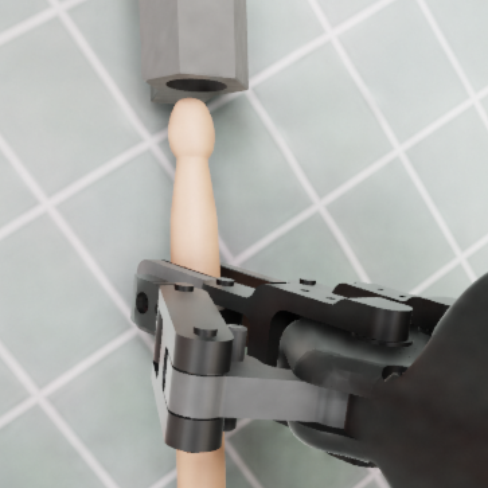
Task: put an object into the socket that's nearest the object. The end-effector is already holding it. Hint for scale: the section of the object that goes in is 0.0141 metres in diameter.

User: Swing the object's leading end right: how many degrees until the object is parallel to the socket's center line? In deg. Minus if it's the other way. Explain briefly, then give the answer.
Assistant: Leading end at (190, 98)
50 mm back along its center line: (195, 263)
If it were straight, that would be at (196, 263)
The difference has a component of 0.8 px left
At about 3.29 px/mm, that's 0.8 / 3.29 = 0.2 mm
Its back end leans asin(0.2 / 50) = 0° that way
Final answer: 0
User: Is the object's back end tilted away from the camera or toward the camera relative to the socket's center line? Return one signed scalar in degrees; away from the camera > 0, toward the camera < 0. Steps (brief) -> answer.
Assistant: If it were straight, the object would be seen about 79° from end-on
It's seen about 79° from end-on
Its back end leans 79 - 79 = 0°
Final answer: 0
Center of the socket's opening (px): (196, 85)
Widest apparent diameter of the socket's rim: 61 px
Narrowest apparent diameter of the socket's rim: 13 px
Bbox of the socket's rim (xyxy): [166, 78, 227, 92]
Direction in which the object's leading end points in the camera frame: [0.00, -0.99, -0.11]
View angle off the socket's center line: 78°
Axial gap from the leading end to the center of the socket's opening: 3.5 mm
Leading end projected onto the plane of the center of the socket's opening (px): (190, 86)
